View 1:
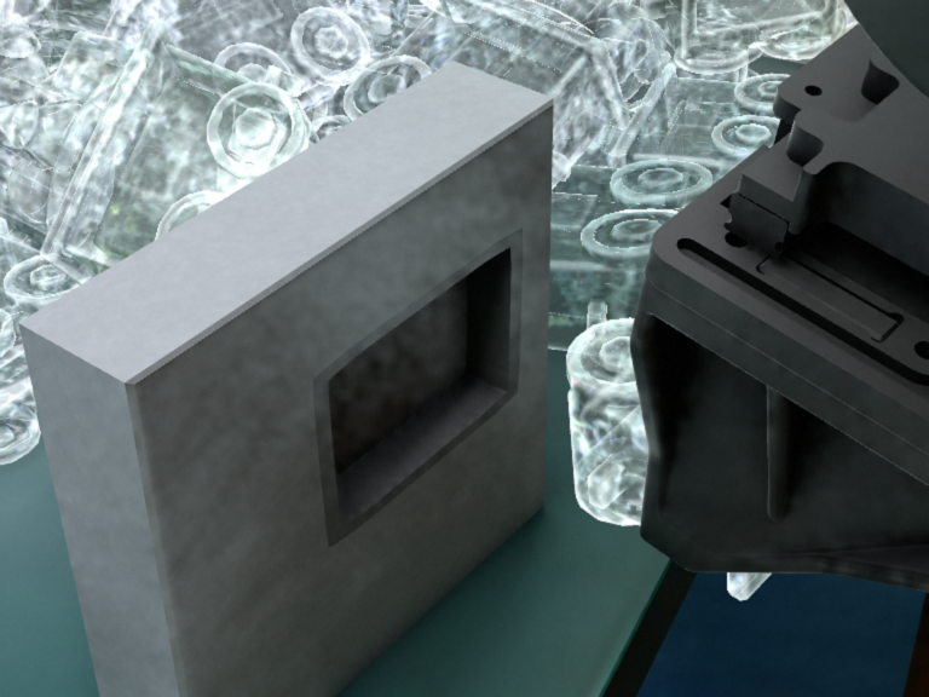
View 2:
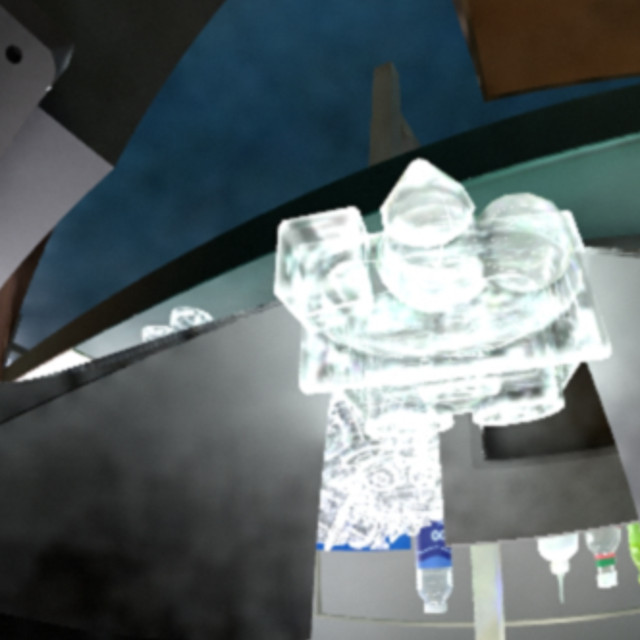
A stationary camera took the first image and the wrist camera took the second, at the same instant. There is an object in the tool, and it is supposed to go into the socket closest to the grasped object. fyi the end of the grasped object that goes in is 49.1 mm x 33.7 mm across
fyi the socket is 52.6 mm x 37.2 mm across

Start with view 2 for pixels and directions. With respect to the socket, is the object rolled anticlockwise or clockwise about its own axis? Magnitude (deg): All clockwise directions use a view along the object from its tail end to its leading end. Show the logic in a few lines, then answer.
Across its leading end, its midline runs from (392, 382) to (526, 362)
Matched to the socket, that would run from (392, 379) to (526, 364)
So it's rolled about 2° anticlockwise
Final answer: 2 deg anticlockwise
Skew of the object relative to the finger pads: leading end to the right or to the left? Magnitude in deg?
1 deg right
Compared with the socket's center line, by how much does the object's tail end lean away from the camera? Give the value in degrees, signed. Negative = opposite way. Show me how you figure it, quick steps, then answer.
Leading end at (459, 372)
50 mm back along its center line: (435, 280)
If it were straight, that would be at (429, 267)
The difference has a component of 12.7 px nearer to the camera
At about 4.89 px/mm, that's 12.7 / 4.89 = 2.6 mm
Its tail end leans asin(2.6 / 50) = 3° that way, so its leading end points further from the camera
Final answer: -3
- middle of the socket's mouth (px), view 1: (426, 385)
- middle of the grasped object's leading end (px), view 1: (622, 366)
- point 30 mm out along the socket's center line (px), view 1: (555, 448)
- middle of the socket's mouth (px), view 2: (559, 396)
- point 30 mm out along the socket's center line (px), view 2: (572, 359)
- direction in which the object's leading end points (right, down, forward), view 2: [0.17, 0.39, 0.90]
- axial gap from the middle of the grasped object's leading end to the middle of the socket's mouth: 24.3 mm
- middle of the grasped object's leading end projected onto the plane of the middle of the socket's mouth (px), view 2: (466, 399)
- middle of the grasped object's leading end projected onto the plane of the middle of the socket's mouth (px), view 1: (522, 321)
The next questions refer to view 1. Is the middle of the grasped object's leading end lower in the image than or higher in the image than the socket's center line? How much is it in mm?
19.3 mm higher
